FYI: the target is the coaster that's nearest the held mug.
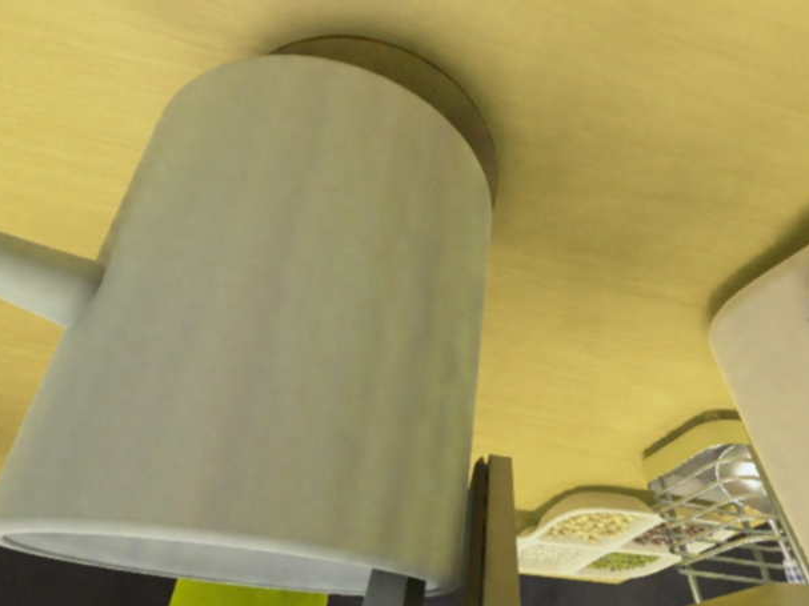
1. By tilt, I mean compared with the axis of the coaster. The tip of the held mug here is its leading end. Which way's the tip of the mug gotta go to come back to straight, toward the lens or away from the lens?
Away

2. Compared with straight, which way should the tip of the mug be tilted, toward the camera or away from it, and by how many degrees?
Away from the camera, 8.3°

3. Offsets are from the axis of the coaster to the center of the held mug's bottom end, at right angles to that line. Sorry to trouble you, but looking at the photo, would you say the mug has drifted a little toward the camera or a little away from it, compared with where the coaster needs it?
toward

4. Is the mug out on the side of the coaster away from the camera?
No

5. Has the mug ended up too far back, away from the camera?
No

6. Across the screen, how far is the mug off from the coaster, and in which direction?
7.2 mm to the left

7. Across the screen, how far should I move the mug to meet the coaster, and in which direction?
7.2 mm to the right

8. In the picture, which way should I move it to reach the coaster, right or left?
right
